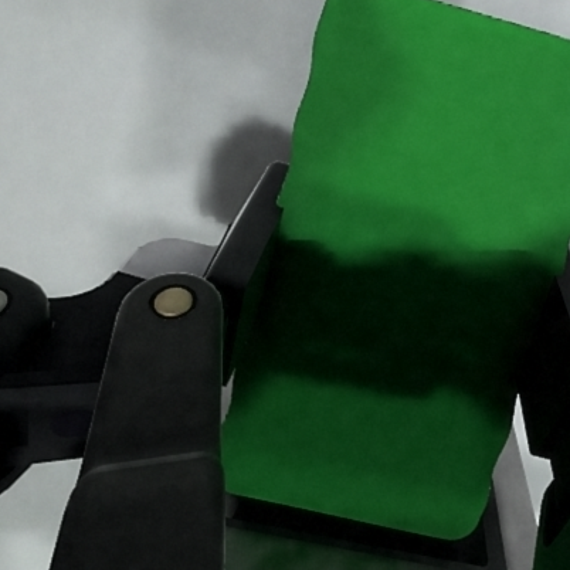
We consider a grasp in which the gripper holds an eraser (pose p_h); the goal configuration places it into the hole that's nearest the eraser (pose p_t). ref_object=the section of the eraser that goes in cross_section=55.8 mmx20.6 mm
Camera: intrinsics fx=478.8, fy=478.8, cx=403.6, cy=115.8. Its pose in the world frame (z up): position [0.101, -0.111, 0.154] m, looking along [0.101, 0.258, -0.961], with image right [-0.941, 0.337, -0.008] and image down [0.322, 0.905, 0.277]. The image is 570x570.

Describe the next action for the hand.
Tilt the eraser's rear end 9° towards the camera, pivoting on its leading end. Shift the eraser 0.0041 m right and 0.0032 m away from the camera. Then push it straight in.
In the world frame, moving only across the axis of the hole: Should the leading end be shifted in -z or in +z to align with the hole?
-z
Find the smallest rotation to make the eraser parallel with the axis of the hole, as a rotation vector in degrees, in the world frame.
[-7, 5, 1]
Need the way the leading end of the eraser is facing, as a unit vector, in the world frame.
[0.57, 0.81, 0.15]
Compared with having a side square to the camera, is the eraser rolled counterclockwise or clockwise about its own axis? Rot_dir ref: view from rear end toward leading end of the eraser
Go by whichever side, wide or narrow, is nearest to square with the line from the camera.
Counterclockwise
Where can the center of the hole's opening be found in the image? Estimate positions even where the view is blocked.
(361, 487)
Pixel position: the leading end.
(345, 476)
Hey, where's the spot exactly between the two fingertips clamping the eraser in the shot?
(410, 223)
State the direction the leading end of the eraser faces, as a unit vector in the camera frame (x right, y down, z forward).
[-0.27, 0.96, 0.12]
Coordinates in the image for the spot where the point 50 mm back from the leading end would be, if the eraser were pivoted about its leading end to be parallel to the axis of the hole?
(401, 287)
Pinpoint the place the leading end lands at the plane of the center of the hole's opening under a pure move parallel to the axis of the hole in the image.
(340, 493)
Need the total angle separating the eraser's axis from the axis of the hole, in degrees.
9°
